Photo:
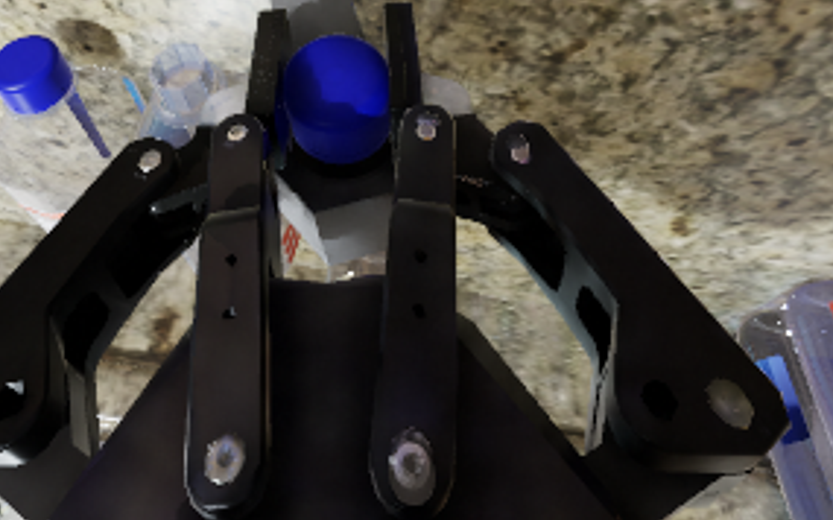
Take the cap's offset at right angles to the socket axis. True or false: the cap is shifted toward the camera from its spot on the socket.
False
